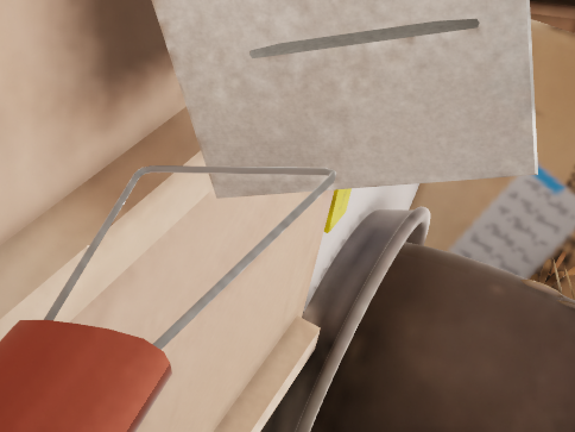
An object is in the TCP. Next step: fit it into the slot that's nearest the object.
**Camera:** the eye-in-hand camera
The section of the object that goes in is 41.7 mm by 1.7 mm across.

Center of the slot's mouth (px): (358, 38)
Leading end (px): (234, 168)
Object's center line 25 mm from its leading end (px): (171, 250)
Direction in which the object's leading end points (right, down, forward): [0.42, -0.51, 0.75]
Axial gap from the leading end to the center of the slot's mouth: 18 mm
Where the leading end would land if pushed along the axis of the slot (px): (252, 116)
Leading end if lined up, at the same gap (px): (350, 87)

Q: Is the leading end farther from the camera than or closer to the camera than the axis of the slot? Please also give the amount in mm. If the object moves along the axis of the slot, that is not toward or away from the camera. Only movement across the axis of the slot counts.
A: 23 mm farther

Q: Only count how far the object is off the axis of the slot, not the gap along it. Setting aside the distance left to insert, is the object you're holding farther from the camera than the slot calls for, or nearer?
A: Farther

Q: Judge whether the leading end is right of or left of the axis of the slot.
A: Left

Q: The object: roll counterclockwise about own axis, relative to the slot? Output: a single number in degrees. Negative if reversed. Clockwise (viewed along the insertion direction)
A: 1
